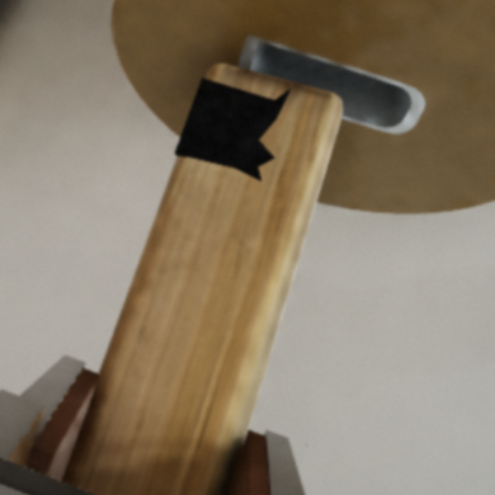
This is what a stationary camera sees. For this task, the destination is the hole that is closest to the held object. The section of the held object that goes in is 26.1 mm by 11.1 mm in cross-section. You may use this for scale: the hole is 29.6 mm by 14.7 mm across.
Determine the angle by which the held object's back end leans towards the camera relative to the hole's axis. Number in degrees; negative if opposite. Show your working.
If it were straight, the held object would be seen about 55° from end-on
It's seen about 61° from end-on
Its back end leans 61 - 55 = 6° away from the camera, so its leading end points towards the camera
Answer: -6

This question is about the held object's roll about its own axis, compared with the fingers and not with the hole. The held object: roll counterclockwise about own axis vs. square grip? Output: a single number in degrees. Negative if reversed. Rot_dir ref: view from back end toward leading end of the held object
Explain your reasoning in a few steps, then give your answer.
Across its leading end, its midline runs from [210, 70] to [344, 105]
Square in the fingers, that would run from [211, 66] to [342, 109]
So it's rolled about 6° counterclockwise
Answer: +6

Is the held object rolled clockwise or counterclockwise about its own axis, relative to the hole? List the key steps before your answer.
Across its leading end, its midline runs from [210, 70] to [344, 105]
Matched to the hole, that would run from [211, 67] to [343, 108]
So it's rolled about 5° counterclockwise
Answer: Counterclockwise

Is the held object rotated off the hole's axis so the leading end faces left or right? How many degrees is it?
0 degrees

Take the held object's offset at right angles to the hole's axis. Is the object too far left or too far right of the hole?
left

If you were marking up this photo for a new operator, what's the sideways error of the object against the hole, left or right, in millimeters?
Left, 9.1 mm

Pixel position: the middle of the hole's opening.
[328, 88]

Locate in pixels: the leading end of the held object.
[276, 87]

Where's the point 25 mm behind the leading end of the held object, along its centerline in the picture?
[237, 205]

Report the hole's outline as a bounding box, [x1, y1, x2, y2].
[248, 42, 411, 127]

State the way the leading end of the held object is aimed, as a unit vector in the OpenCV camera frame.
[0.34, -0.85, 0.40]

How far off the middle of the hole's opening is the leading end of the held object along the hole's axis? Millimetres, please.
2.4 mm

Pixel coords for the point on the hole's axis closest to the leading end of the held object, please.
[325, 98]

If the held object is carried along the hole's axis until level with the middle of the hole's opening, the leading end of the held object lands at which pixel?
[279, 77]
